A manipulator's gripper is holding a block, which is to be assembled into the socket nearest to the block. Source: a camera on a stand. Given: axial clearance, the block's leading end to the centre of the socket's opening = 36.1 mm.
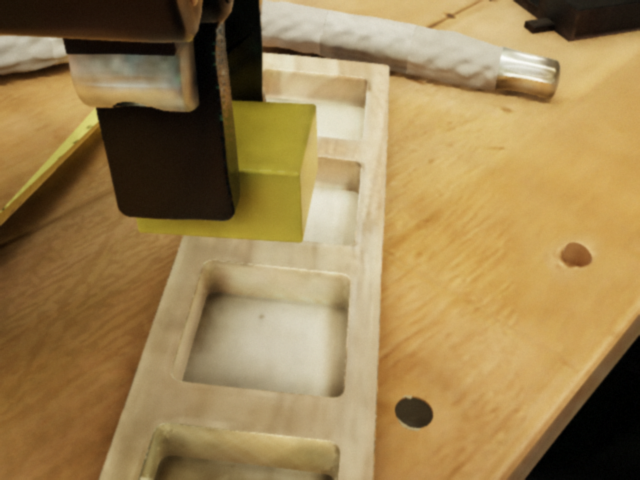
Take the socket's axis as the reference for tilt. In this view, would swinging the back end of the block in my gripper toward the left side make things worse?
Yes

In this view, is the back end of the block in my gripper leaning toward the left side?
Yes

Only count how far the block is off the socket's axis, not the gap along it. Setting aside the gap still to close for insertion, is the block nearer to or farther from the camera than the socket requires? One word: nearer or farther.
farther

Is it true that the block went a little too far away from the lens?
Yes

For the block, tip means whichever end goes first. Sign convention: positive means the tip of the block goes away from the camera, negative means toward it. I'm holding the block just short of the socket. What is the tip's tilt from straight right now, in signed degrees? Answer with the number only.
-5

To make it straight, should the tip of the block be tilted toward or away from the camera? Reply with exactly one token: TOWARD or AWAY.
AWAY

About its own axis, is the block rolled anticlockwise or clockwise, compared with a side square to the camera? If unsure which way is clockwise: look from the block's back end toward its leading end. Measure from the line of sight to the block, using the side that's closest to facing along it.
clockwise

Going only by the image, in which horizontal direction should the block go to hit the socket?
Rightward

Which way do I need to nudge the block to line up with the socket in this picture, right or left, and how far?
Right, 7.9 mm

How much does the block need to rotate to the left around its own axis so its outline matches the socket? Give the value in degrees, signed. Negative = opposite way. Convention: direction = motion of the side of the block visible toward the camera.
-1

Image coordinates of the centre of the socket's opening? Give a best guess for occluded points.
x=267, y=323

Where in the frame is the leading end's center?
x=233, y=199

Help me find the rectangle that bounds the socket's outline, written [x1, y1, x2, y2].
[168, 259, 352, 399]

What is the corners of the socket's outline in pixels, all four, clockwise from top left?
x=204, y=259, x=352, y=275, x=343, y=399, x=168, y=380

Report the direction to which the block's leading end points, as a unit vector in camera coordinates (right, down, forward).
[-0.01, 0.80, 0.59]

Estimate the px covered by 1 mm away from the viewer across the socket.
3.1

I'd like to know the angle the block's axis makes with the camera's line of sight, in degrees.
57°

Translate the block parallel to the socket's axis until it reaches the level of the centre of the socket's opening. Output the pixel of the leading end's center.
x=234, y=318
